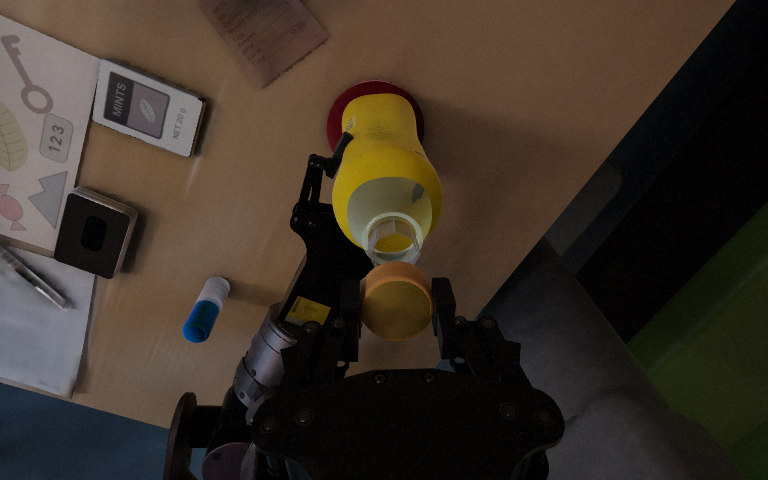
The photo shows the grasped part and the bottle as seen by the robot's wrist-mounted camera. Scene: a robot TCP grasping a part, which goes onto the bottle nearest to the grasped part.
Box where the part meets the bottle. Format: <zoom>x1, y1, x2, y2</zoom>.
<zoom>340, 210, 480, 350</zoom>
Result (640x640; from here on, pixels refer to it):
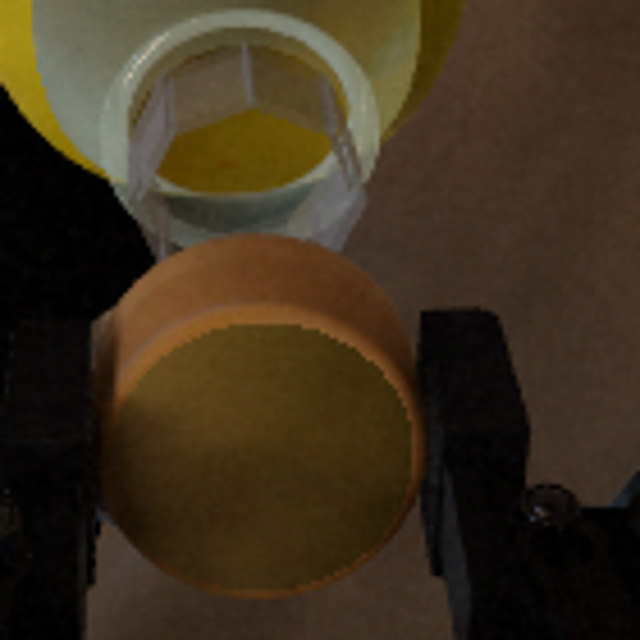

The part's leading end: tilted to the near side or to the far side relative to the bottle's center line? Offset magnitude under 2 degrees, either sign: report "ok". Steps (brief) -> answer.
If it were straight, the part would be seen about 37° from end-on
It's seen about 27° from end-on
Its tail end leans 37 - 27 = 10° to the near side, so its leading end points to the far side
Final answer: far side

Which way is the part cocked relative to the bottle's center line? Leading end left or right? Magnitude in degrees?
0 degrees

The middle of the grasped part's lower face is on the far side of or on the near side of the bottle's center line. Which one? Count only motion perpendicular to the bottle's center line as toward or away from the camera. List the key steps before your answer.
Leading end at [253, 379], bottle at [248, 201]
Gap along the axis ≈ 26.3 mm
Pushed straight on, it lands at [236, 234]
Its miss has a component of 30.7 px to the far side
Scale that way ≈ 7.72 px/mm
Offset = 30.7 / 7.72 = 4.0 mm
Final answer: far side
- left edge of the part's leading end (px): [94, 398]
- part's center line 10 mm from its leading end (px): [258, 427]
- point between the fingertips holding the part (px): [257, 406]
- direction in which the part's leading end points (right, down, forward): [-0.02, -0.34, 0.94]
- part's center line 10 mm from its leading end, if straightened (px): [261, 444]
